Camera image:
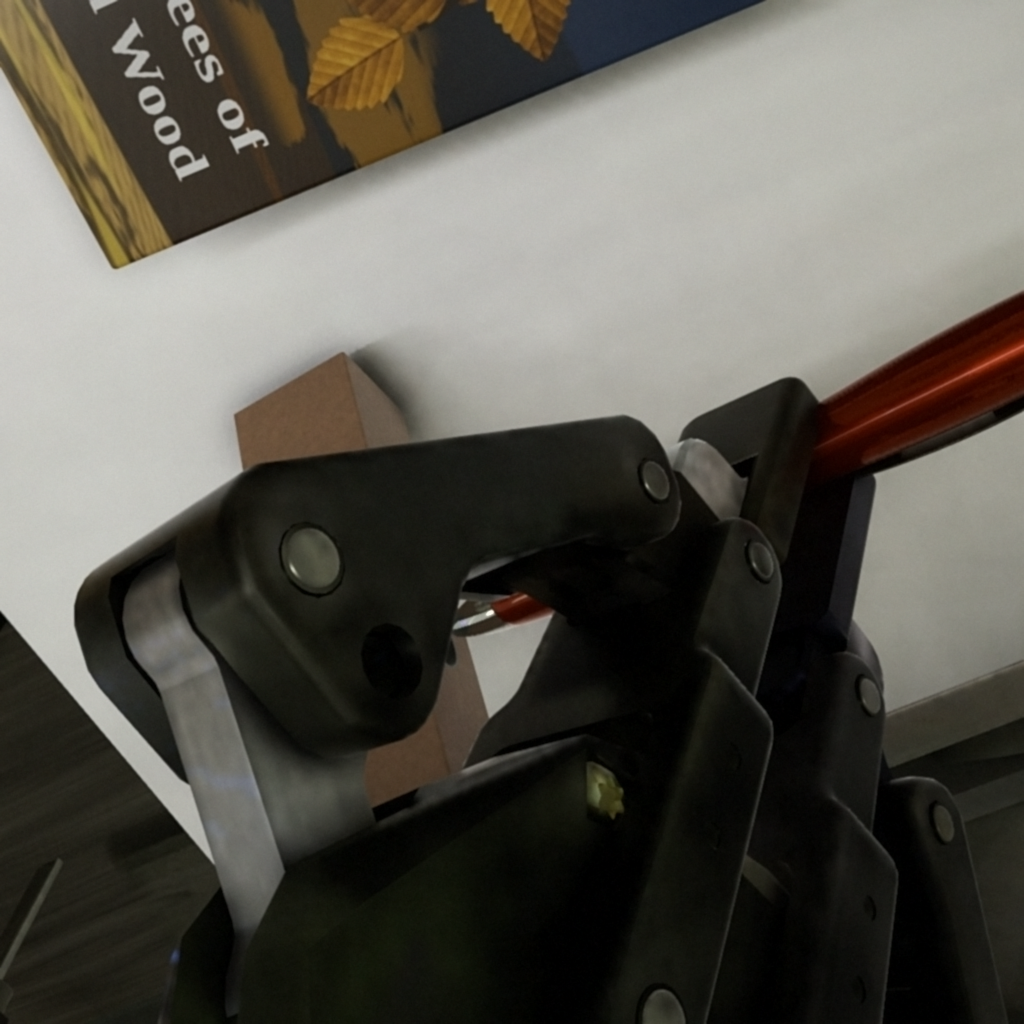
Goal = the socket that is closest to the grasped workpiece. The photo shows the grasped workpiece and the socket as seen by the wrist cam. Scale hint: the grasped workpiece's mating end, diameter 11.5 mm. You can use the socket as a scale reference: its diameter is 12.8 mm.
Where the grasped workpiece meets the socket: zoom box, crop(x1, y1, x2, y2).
crop(420, 550, 580, 710)
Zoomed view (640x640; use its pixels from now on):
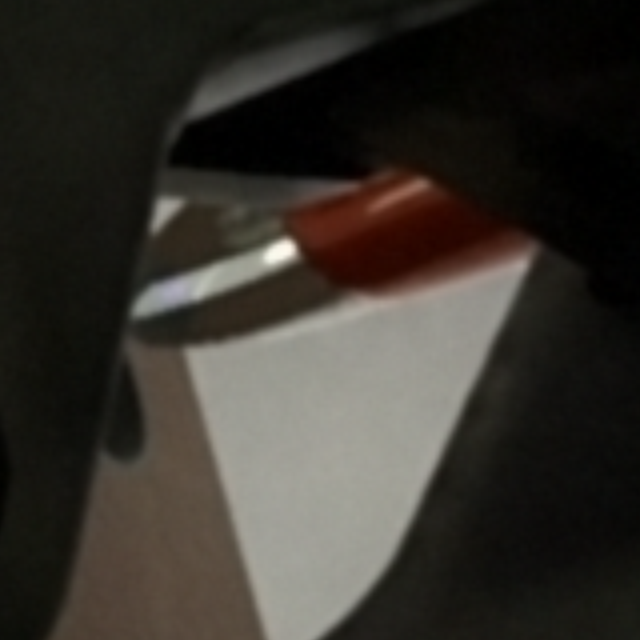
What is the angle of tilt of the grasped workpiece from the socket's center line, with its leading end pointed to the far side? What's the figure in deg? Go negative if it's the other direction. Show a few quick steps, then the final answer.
If it were straight, the grasped workpiece would be seen about 72° from end-on
It's seen about 47° from end-on
Its back end leans 72 - 47 = 25° to the near side, so its leading end points to the far side
=> 25
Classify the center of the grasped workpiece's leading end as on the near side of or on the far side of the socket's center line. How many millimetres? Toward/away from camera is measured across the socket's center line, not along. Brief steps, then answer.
Leading end at [139, 311], socket at [78, 344]
Gap along the axis ≈ 3.7 mm
Pushed straight in, it lands at [74, 344]
Its miss has a component of 3.8 px to the near side
Scale that way ≈ 6.54 px/mm
Offset = 3.8 / 6.54 = 0.6 mm
=> Near side, 0.6 mm
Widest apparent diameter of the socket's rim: 260 px
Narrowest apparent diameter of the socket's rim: 82 px
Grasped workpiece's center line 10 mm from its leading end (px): [277, 240]
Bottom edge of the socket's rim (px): [136, 461]
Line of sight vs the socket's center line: 72 degrees
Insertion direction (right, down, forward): [-0.87, 0.45, 0.21]
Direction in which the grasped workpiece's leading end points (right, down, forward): [-0.68, 0.40, 0.61]
